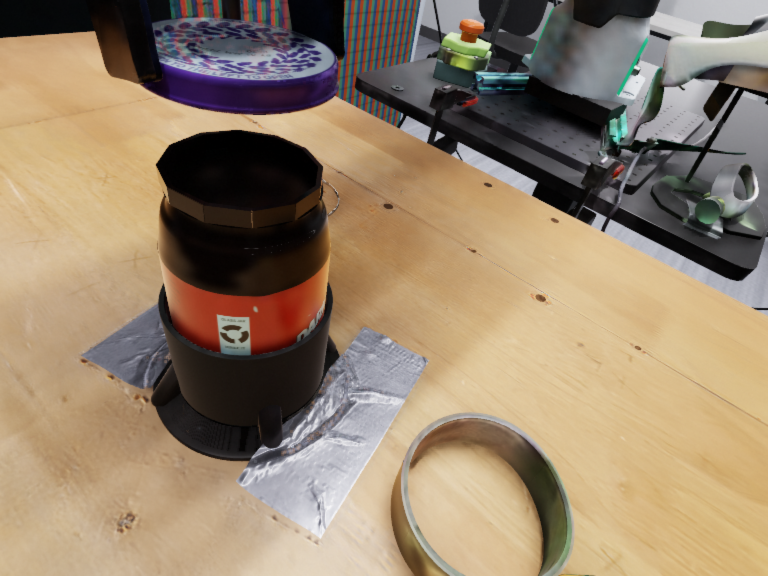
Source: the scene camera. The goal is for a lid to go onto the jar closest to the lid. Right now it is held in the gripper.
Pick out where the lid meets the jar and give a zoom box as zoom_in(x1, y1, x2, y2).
zoom_in(110, 0, 430, 320)
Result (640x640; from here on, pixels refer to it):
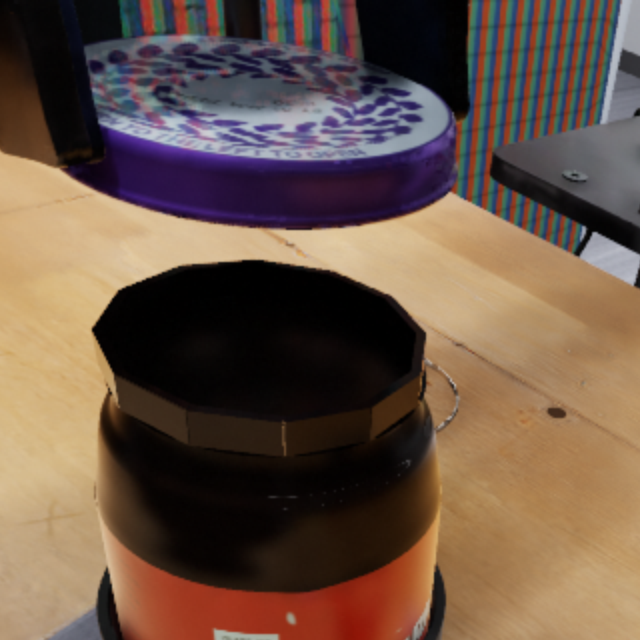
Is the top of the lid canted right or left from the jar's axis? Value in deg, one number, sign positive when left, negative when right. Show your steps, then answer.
Lower end at [261, 149]
10 mm back along its center line: [258, 85]
If it were straight, that would be at [259, 86]
The difference has a component of 1.1 px left
At about 6.48 px/mm, that's 1.1 / 6.48 = 0.2 mm
Its top leans asin(0.2 / 10) = 1° that way, so its lower end points right
Final answer: 1
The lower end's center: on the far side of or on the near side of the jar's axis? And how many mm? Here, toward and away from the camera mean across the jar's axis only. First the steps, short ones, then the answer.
Lower end at [261, 149], jar at [269, 330]
Gap along the axis ≈ 31.2 mm
Pushed straight on, it lands at [267, 317]
Its miss has a component of 13.4 px to the far side
Scale that way ≈ 2.59 px/mm
Offset = 13.4 / 2.59 = 5.2 mm
Final answer: far side, 5.2 mm
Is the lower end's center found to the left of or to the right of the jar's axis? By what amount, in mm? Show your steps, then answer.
Lower end at [261, 149], jar at [269, 330]
Gap along the axis ≈ 31.2 mm
Pushed straight on, it lands at [267, 317]
Its miss has a component of 1.0 px left
Scale that way ≈ 5.46 px/mm
Offset = 1.0 / 5.46 = 0.2 mm
Final answer: left, 0.2 mm
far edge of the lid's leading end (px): [259, 90]
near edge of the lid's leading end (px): [264, 230]
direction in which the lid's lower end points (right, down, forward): [-0.16, 0.73, 0.66]
